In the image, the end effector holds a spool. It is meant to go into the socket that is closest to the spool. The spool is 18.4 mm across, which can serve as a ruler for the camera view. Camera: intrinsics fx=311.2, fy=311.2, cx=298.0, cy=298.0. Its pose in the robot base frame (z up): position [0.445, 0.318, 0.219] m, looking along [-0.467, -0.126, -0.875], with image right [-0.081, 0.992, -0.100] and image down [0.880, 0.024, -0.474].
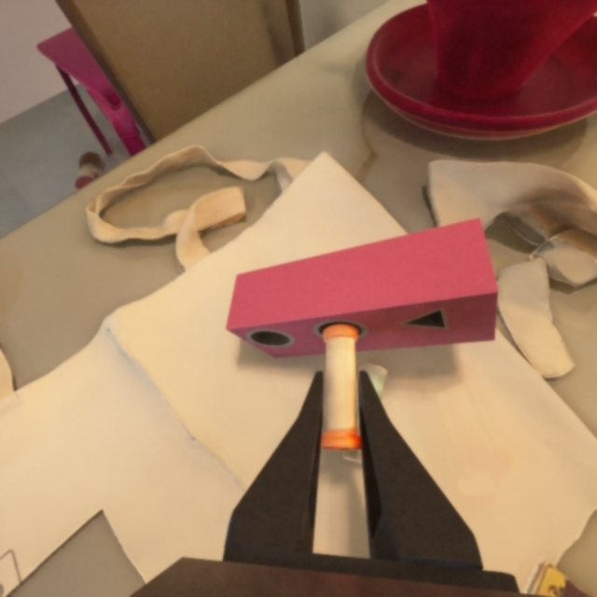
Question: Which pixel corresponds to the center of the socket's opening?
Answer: [340, 330]
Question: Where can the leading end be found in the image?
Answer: [340, 330]
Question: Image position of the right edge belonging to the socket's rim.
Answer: [363, 331]
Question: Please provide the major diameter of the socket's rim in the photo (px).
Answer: 45
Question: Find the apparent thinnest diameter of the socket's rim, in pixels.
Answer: 17
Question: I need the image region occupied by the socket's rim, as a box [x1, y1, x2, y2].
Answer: [318, 321, 362, 338]
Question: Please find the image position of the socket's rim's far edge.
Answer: [340, 338]
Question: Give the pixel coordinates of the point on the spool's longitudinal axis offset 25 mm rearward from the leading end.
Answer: [340, 376]
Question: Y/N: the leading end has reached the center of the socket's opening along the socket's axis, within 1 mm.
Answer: Yes
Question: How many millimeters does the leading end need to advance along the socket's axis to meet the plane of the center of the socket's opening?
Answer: 0.6 mm
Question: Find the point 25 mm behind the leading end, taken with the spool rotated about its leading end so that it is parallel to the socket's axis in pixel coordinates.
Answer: [339, 376]
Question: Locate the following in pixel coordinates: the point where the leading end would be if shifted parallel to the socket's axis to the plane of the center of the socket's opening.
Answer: [340, 329]
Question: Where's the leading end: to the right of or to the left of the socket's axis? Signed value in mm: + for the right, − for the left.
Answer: -0.1
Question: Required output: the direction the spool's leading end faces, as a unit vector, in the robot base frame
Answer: [-1.00, -0.03, -0.04]
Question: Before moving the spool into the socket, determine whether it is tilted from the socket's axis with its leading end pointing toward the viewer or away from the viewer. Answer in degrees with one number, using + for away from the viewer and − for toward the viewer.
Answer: 2
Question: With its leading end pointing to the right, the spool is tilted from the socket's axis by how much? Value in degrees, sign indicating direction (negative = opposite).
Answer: -2
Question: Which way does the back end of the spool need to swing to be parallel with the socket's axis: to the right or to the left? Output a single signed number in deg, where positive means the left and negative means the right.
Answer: 2
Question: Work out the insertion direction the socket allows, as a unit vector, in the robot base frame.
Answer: [-1.00, 0.00, 0.00]
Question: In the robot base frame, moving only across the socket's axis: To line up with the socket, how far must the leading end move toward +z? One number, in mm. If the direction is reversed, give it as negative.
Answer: -2.1
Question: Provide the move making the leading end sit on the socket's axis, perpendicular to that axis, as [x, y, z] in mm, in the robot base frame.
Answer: [0.0, 0.1, -2.1]
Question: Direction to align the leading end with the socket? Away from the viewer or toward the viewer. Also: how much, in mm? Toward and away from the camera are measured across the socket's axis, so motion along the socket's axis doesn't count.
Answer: 2.1 mm away
